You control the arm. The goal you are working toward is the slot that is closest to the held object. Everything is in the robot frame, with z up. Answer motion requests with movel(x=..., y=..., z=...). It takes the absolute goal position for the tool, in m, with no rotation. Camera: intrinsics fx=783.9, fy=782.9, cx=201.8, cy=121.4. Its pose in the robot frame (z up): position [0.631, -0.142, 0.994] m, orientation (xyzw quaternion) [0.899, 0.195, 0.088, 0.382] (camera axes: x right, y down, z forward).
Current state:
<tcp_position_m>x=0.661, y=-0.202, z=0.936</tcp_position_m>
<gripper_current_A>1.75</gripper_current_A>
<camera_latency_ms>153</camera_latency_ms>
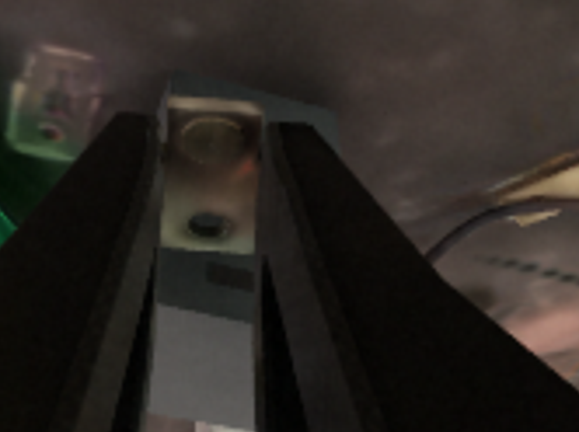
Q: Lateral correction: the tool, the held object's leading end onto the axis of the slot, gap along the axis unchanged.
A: movel(x=0.671, y=-0.201, z=0.936)
